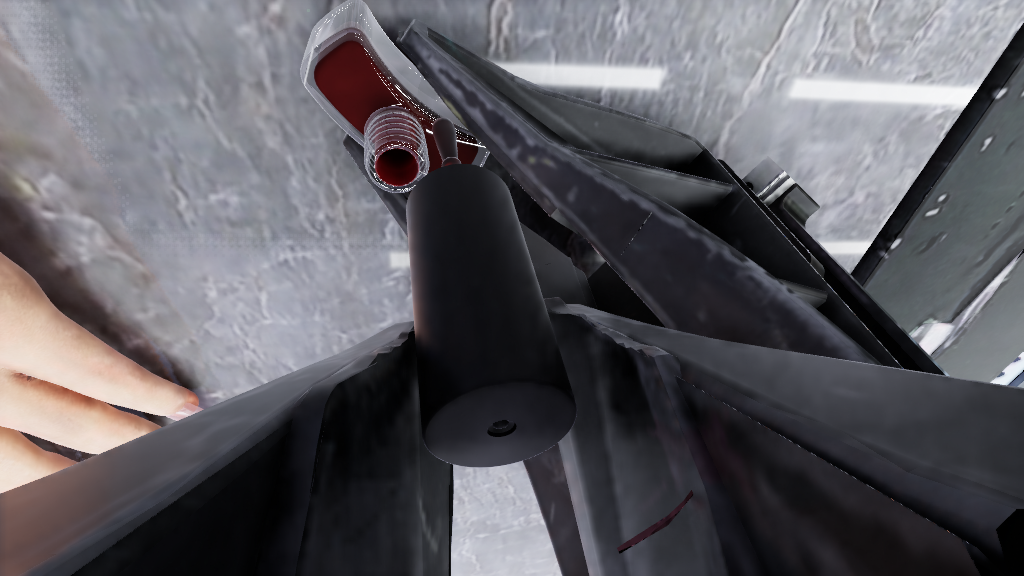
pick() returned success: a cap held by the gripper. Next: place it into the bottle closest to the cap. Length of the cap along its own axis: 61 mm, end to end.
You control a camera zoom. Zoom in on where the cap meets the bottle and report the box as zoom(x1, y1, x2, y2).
zoom(330, 30, 550, 250)
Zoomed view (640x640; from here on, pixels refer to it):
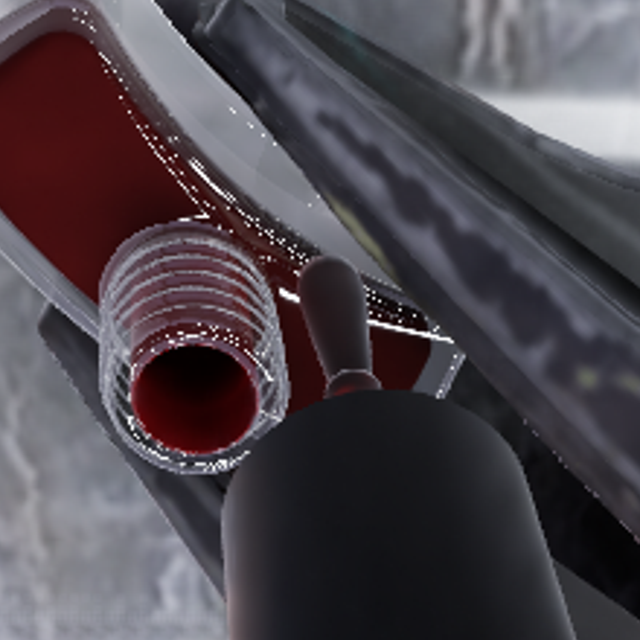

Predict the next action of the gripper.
Tilt the cap's back end 2.7 degrees to the near side, pivoting on its leading end. Move the cap 8.6 mm left and 8.1 mm to the far side. Then guide it straight in.
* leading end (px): (328,278)
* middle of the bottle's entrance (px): (195,400)
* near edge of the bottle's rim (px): (189,346)
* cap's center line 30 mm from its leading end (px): (386,586)
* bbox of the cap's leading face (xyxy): [296, 248, 360, 308]
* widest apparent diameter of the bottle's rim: 119 px
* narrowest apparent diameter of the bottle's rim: 103 px
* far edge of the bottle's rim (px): (201,452)
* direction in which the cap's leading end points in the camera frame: [-0.18, -0.69, 0.70]
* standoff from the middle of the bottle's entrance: 0.8 mm
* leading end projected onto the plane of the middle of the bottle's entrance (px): (327,272)
